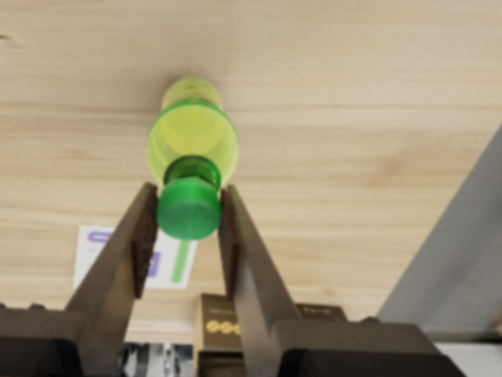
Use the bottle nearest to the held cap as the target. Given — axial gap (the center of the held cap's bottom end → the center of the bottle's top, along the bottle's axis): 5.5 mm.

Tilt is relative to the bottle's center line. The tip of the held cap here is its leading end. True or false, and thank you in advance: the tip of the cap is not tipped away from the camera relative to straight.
True
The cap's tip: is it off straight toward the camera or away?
Toward, by 13°.
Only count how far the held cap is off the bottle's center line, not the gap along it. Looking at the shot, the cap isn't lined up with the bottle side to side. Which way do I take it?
Right
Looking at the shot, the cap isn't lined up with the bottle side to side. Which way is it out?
Left
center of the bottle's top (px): (192, 194)
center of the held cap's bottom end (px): (188, 199)
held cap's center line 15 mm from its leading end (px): (188, 223)
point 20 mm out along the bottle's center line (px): (192, 217)
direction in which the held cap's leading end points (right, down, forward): [0.03, -0.71, 0.70]
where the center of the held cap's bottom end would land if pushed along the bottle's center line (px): (189, 194)
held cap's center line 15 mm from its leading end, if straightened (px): (188, 217)
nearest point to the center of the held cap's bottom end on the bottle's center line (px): (192, 200)
